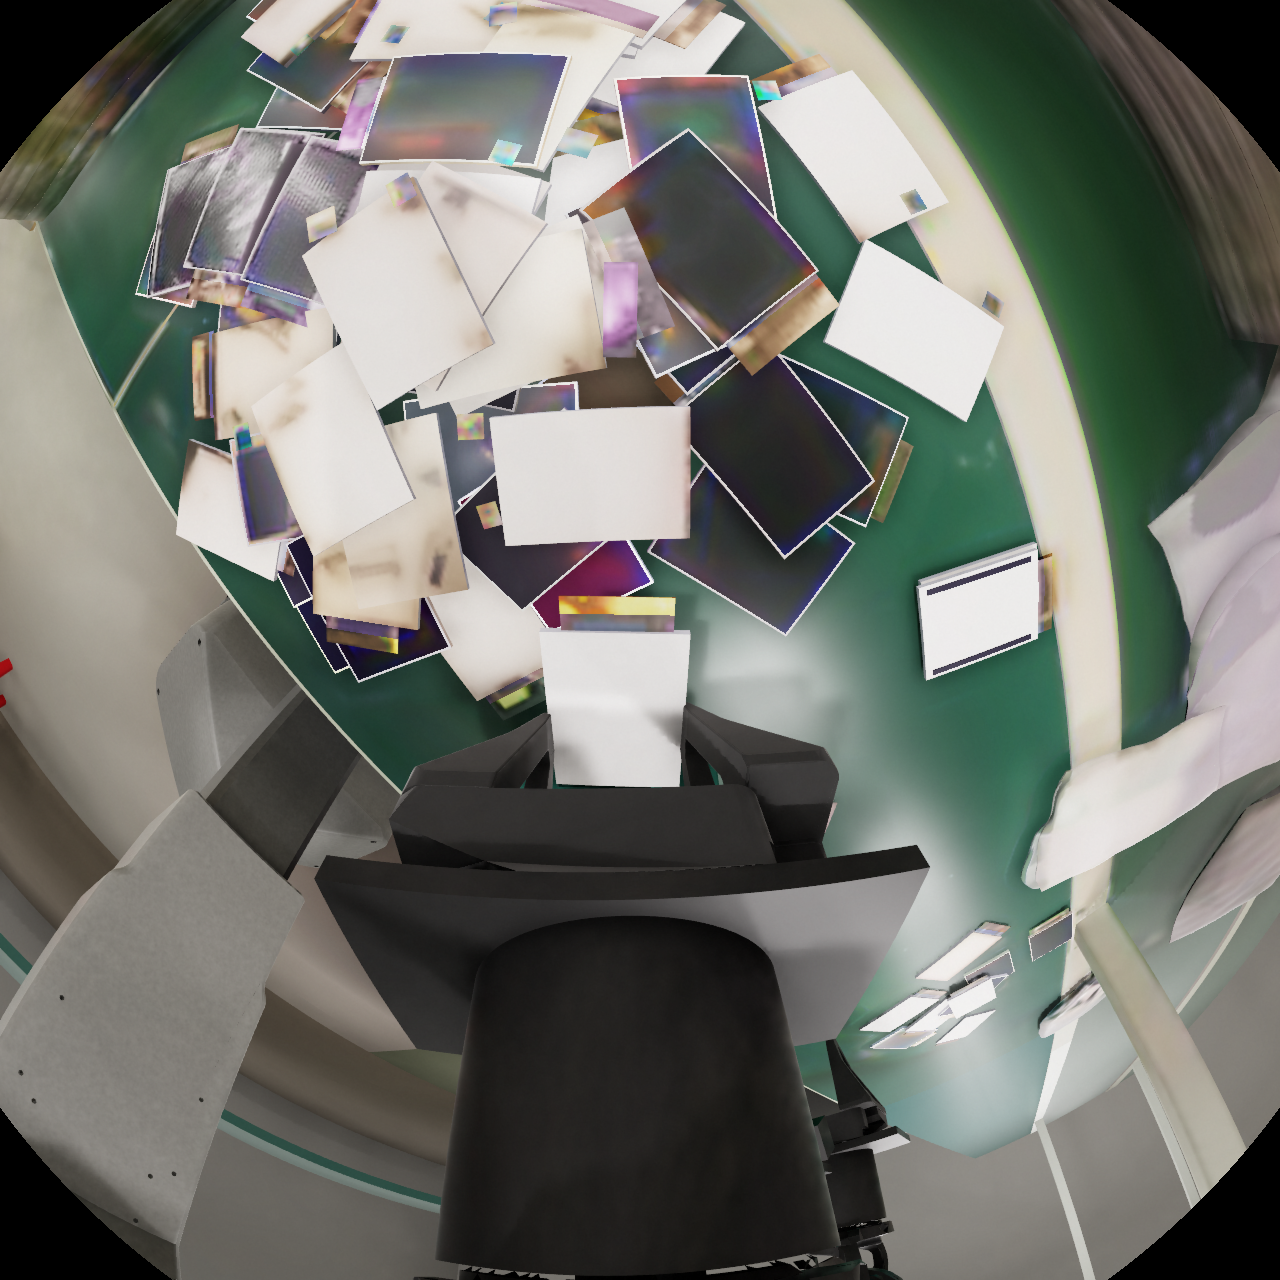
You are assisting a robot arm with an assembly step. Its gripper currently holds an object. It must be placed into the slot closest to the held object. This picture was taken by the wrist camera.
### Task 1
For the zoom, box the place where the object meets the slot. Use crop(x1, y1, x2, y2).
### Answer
crop(470, 520, 790, 840)
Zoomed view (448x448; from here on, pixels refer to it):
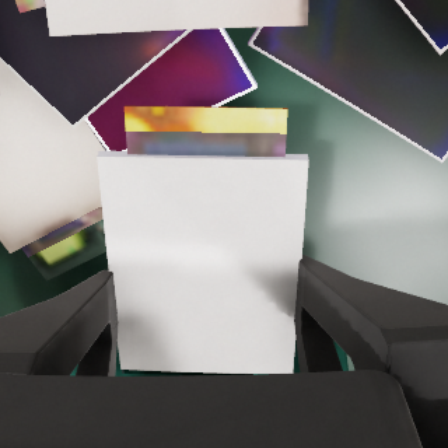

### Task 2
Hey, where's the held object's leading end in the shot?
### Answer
(206, 369)

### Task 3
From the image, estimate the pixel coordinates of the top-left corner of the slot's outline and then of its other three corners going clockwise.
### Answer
(122, 362), (292, 363), (292, 374), (121, 373)

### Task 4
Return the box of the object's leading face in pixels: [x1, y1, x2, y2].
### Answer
[122, 362, 290, 375]

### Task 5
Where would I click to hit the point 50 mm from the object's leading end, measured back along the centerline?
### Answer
(204, 208)

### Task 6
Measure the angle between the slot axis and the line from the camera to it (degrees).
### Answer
32.9 degrees

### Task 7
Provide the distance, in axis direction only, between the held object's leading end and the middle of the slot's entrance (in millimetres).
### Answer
4.1 mm

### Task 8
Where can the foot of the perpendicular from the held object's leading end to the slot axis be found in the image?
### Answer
(206, 360)

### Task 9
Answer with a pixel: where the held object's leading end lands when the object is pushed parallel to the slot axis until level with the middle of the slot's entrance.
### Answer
(206, 377)

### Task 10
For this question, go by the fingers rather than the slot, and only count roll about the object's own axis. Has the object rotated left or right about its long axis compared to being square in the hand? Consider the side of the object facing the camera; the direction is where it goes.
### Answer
left

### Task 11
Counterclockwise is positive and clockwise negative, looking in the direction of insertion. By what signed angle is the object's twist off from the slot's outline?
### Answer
-1.9°

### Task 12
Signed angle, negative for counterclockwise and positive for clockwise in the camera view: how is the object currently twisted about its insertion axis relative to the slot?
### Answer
1.9°

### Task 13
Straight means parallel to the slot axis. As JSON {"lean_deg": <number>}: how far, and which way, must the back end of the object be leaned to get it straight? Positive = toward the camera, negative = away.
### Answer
{"lean_deg": 10.9}

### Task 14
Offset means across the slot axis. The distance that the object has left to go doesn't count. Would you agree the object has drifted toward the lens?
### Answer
Yes

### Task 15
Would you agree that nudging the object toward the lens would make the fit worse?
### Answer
Yes

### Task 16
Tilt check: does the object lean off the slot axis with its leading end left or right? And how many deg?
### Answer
left, 0.9 degrees
